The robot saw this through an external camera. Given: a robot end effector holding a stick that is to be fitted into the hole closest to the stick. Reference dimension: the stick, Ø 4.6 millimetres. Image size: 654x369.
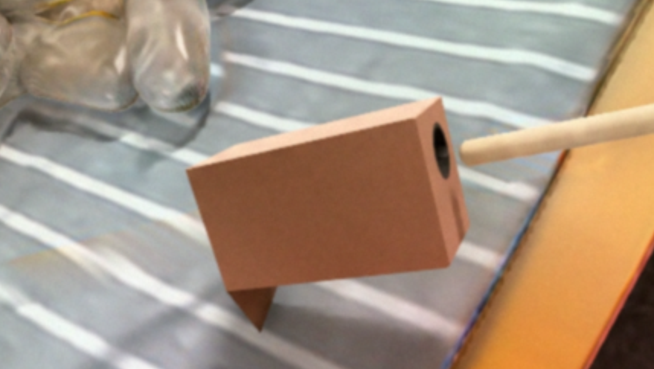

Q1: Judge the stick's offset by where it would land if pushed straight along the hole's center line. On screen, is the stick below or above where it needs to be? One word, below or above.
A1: below
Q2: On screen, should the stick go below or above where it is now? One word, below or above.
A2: above
